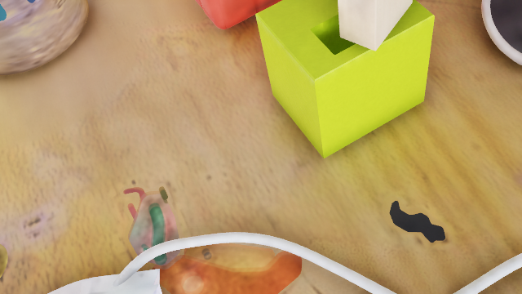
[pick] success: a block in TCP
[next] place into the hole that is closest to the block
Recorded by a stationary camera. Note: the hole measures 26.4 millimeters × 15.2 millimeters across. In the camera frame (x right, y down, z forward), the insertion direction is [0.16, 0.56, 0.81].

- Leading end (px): (376, 20)
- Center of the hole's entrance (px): (354, 24)
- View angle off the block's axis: 45°
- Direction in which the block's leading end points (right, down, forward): [0.16, 0.54, 0.83]
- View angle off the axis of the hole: 46°
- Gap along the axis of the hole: 0 mm
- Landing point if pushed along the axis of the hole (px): (376, 21)
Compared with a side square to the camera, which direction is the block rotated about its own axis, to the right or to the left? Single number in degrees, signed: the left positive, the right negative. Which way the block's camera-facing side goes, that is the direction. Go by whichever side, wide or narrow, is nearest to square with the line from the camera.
29
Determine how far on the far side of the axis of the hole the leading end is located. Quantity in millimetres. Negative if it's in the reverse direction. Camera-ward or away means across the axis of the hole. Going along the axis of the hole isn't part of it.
1
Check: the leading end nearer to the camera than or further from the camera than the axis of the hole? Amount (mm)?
1 mm further
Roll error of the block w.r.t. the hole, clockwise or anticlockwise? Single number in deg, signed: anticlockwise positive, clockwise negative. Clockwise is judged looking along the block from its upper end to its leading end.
24
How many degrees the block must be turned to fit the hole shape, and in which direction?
24° clockwise
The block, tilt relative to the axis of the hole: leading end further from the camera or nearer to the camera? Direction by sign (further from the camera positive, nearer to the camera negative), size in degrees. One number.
1
